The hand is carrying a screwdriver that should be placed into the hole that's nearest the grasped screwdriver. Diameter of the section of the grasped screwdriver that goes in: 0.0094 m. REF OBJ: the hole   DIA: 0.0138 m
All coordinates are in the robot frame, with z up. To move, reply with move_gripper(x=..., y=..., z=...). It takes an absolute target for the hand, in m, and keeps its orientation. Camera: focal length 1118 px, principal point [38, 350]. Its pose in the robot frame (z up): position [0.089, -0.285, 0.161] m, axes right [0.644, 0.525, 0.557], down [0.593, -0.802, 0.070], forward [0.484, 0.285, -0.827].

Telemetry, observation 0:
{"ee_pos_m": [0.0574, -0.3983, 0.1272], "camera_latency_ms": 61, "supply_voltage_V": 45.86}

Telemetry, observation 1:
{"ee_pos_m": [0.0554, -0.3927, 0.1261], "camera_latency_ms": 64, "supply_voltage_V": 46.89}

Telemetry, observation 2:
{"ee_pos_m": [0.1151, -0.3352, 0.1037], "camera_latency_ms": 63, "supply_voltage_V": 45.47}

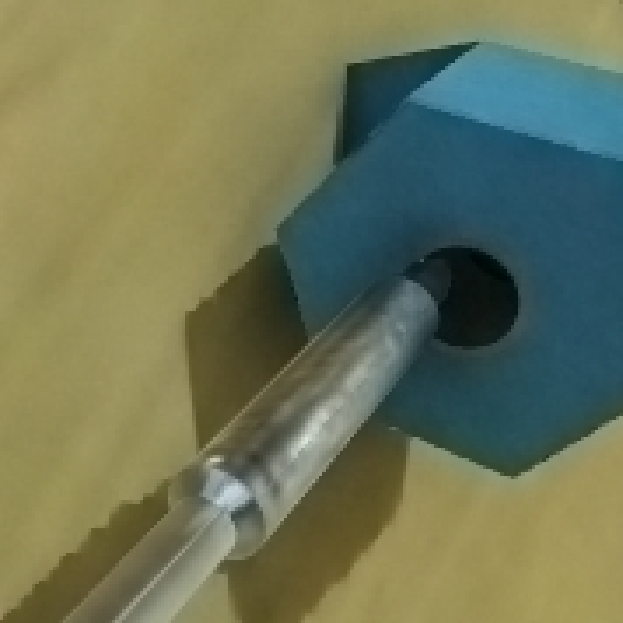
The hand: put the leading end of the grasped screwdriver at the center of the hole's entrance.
move_gripper(x=0.1196, y=-0.3369, z=0.1048)

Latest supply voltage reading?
45.47 V

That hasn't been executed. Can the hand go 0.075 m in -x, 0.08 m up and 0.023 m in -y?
move_gripper(x=0.0401, y=-0.3582, z=0.1837)
